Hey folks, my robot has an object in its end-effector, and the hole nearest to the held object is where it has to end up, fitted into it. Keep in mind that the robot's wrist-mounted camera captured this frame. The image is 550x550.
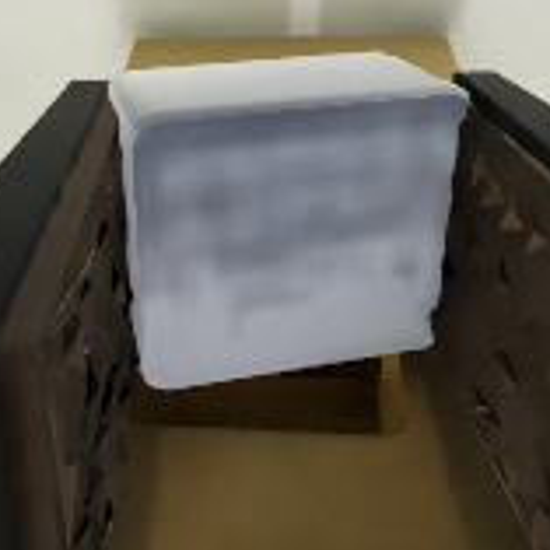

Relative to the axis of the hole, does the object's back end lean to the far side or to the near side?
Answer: far side
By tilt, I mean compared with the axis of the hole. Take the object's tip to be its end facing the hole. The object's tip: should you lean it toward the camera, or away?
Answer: away
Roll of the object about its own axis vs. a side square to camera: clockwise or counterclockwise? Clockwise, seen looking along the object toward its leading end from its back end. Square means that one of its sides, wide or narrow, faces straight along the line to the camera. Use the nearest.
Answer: counterclockwise
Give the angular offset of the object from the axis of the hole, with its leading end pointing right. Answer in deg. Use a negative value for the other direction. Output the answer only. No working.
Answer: -0.4
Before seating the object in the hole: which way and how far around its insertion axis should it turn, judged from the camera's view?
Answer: clockwise 18.7°
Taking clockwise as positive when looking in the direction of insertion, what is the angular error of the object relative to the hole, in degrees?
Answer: -18.7°
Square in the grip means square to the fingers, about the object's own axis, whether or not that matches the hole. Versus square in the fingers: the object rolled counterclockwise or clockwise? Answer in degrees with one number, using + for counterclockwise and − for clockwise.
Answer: 13.8
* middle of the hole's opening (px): [244, 353]
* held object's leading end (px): [275, 327]
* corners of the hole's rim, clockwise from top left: [111, 286], [389, 294], [411, 437], [78, 422]
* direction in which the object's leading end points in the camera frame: [0.03, 0.92, 0.40]
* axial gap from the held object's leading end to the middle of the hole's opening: 5 mm
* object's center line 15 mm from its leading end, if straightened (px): [277, 222]
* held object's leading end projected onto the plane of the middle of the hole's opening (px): [274, 354]
